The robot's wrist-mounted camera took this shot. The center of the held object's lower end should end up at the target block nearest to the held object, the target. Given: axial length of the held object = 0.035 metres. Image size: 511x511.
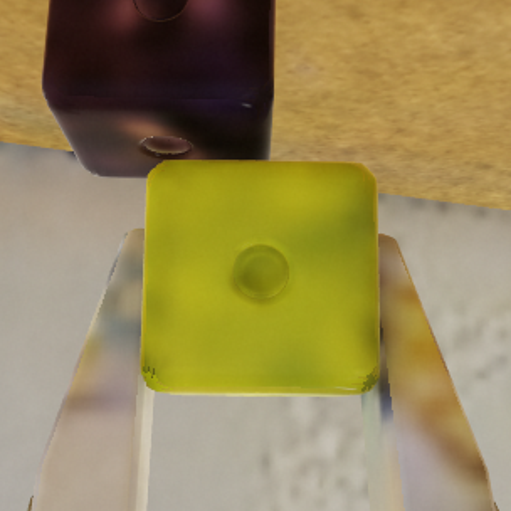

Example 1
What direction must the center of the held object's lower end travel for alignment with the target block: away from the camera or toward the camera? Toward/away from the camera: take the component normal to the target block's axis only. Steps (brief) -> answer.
Leading end at [261, 187], target block at [166, 148]
Gap along the axis ≈ 5.4 mm
Pushed straight on, it lands at [261, 157]
Its miss has a component of 5.4 px away from the camera
Scale that way ≈ 2.22 px/mm
Offset = 5.4 / 2.22 = 2.4 mm
So: Toward
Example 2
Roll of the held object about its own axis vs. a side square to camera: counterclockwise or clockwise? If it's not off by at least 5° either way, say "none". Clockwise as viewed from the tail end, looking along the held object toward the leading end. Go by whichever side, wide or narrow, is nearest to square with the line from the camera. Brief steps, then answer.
Across its leading end, its midline runs from [161, 185] to [361, 188]
Square to the camera, that would run from [161, 186] to [361, 188]
So it's rolled about 0°
So: none
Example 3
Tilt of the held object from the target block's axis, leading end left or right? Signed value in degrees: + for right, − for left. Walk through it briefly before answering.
Leading end at [261, 187]
30 mm back along its center line: [259, 362]
If it were straight, that would be at [257, 360]
The difference has a component of 2.8 px right
At about 6.06 px/mm, that's 2.8 / 6.06 = 0.5 mm
Its tail end leans asin(0.5 / 30) = 1° that way, so its leading end points left
So: -1
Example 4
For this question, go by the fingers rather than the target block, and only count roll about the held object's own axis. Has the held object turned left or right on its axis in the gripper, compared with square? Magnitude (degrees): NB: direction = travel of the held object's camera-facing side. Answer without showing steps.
Left, 3°
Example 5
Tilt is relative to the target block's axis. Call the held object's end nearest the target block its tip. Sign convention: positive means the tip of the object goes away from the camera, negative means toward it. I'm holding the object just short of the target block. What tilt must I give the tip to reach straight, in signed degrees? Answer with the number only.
4
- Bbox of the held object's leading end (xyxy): [148, 154, 376, 212]
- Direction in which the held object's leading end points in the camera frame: [0.01, -0.99, 0.17]
